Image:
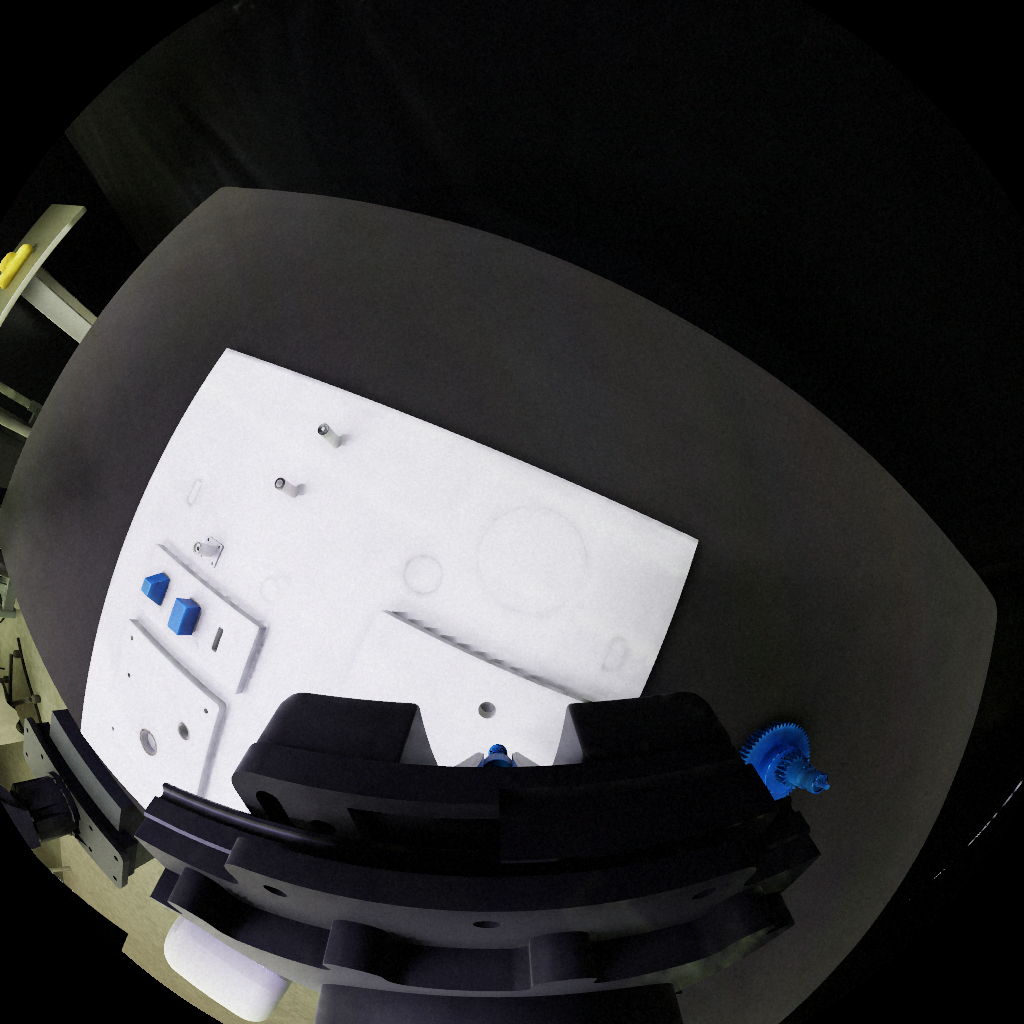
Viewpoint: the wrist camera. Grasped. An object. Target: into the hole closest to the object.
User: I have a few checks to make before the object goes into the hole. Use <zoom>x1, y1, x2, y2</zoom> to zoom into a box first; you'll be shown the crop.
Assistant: <zoom>450, 670, 570, 790</zoom>
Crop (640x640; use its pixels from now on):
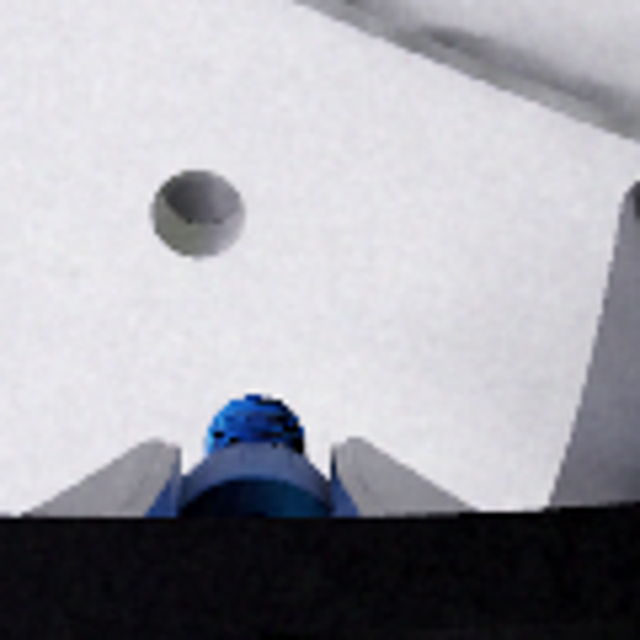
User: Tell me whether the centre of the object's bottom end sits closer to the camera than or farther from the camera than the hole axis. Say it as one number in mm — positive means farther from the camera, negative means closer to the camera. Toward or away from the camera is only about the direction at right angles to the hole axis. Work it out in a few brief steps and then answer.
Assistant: Leading end at (255, 438), hole at (198, 214)
Gap along the axis ≈ 36.3 mm
Pushed straight in, it lands at (262, 315)
Its miss has a component of 92.8 px farther from the camera
Scale that way ≈ 9.5 px/mm
Offset = 92.8 / 9.5 = 9.8 mm
Final answer: 9.8
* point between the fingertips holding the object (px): (248, 484)
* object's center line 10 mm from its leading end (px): (254, 476)
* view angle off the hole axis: 14°
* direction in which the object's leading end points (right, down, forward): [-0.03, 0.27, 0.96]
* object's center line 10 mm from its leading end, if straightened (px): (253, 480)
